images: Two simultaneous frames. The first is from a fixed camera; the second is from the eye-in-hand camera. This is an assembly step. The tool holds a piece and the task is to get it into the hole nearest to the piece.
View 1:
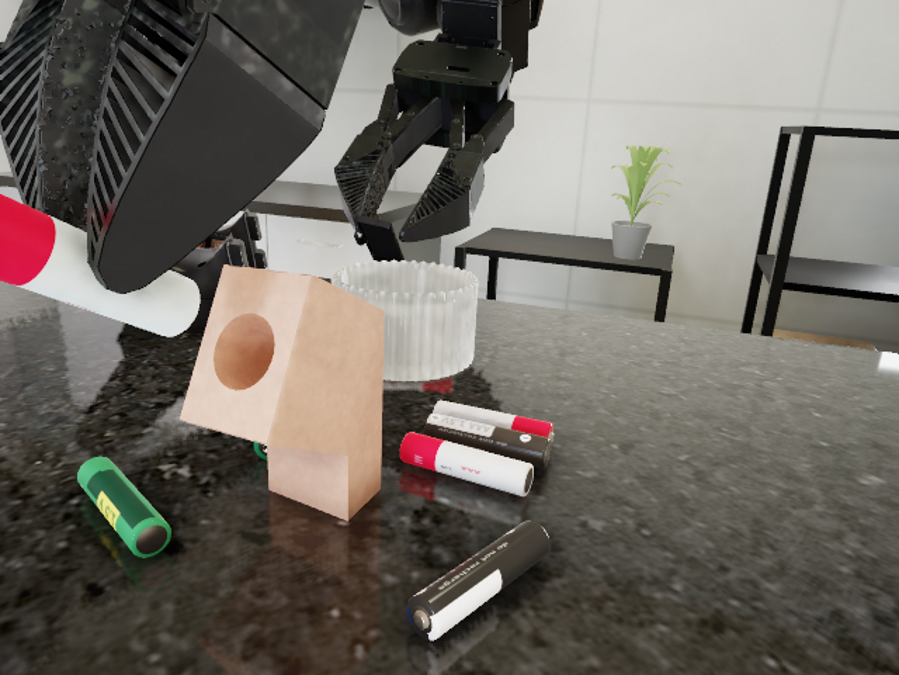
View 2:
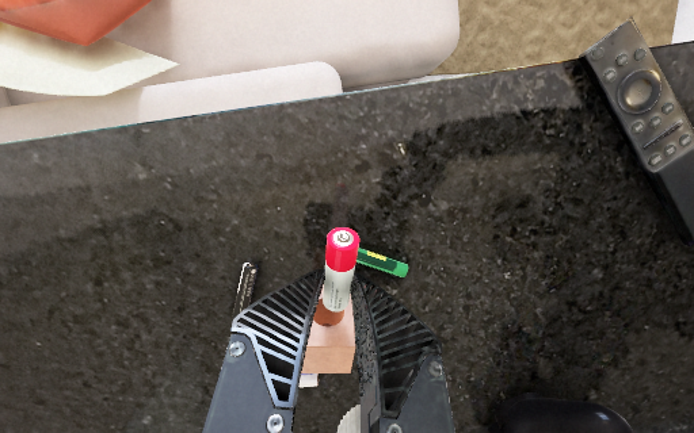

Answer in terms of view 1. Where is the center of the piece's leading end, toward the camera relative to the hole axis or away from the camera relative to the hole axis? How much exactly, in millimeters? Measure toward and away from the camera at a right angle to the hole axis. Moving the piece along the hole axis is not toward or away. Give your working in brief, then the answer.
View 1: leading end at (177, 307), hole at (243, 351)
View 2: leading end at (335, 300), hole at (327, 311)
Let g be the gap along the axis, d the offset away from view 1's camera, and s the offset downward in view 1
s ≈ -5.1 mm
In view 1 it looks 16.5 mm out along the axis: 0.7 g + 0.71 d + 0.01 s = 16.5
In view 2 it looks 4.0 mm across the axis (right is positive): 1.0 d + 0.03 s = 4.0
Solving: g = 19.4 mm, d = 4.2 mm
=> 4.2 mm away
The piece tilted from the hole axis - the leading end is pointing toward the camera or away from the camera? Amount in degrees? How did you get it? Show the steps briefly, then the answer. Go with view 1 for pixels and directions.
If it were straight, the piece would be seen about 51° from end-on
It's seen about 51° from end-on
Its back end leans 51 - 51 = 0°
=> 0°
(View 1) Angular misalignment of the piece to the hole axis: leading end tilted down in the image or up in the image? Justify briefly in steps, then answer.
Leading end at (177, 307)
30 mm back along its center line: (53, 258)
If it were straight, that would be at (51, 264)
The difference has a component of 6.6 px up in the image
At about 5.35 px/mm, that's 6.6 / 5.35 = 1.2 mm
Its back end leans asin(1.2 / 30) = 2° that way, so its leading end points down in the image
=> Down
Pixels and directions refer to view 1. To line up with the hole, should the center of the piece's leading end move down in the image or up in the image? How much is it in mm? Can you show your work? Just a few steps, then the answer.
Leading end at (177, 307), hole at (243, 351)
Gap along the axis ≈ 19.4 mm
Pushed straight in, it lands at (238, 328)
Its miss has a component of 20.7 px up in the image
Scale that way ≈ 4.02 px/mm
Offset = 20.7 / 4.02 = 5.1 mm
=> 5.1 mm down
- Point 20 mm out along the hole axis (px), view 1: (180, 332)
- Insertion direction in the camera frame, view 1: [0.43, 0.23, 0.87]
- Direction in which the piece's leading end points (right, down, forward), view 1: [0.43, 0.27, 0.86]
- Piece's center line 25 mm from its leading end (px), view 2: (339, 272)
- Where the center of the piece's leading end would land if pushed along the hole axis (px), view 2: (334, 319)
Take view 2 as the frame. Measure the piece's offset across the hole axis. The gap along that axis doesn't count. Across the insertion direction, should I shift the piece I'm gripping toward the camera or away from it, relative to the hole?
I should shift it away from the camera.
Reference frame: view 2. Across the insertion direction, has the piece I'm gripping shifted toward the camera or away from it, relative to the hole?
It has shifted toward the camera.
